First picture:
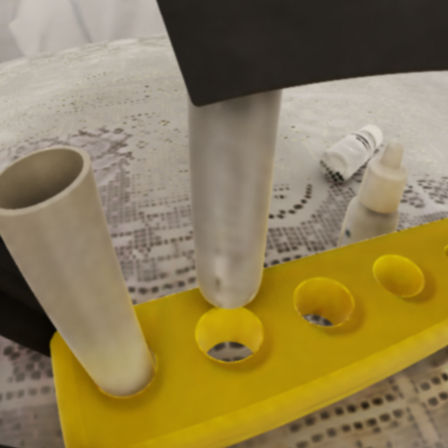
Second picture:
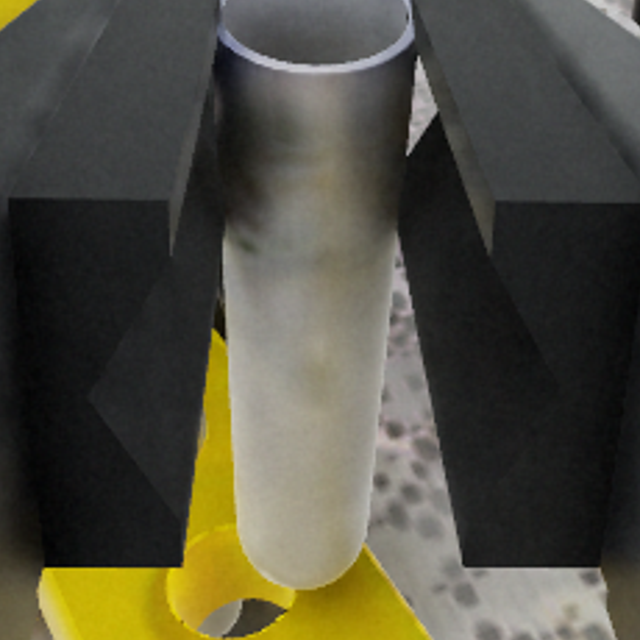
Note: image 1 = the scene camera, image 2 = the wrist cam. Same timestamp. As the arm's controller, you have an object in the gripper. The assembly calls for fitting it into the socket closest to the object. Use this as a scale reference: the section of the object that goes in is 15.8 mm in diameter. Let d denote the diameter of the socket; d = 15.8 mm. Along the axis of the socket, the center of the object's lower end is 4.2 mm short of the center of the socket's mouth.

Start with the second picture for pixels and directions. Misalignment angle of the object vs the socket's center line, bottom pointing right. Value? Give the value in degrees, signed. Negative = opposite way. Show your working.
Bottom at (301,549)
50 mm back along its center line: (309,252)
If it were straight, that would be at (260,255)
The difference has a component of 48.6 px right
At about 10.48 px/mm, that's 48.6 / 10.48 = 4.6 mm
Its rear end leans asin(4.6 / 50) = 5° that way, so its bottom points left
=> -5
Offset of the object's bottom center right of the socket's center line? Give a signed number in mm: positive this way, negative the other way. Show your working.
Bottom at (301,549), socket at (232,579)
Gap along the axis ≈ 4.2 mm
Pushed straight in, it lands at (303,568)
Its miss has a component of 72.3 px right
Scale that way ≈ 7.93 px/mm
Offset = 72.3 / 7.93 = 9.1 mm
=> 9.1
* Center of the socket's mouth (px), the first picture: (229,332)
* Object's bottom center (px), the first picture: (229,293)
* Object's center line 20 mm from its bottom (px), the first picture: (229,229)
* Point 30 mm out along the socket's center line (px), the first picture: (229,244)
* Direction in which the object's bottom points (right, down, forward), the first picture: [-0.09, 0.72, 0.68]
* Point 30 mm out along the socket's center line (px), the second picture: (200,430)
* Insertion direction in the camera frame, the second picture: [0.07, 0.70, 0.71]
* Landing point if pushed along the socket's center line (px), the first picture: (229,303)
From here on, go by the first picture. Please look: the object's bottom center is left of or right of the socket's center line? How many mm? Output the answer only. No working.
0.0 mm
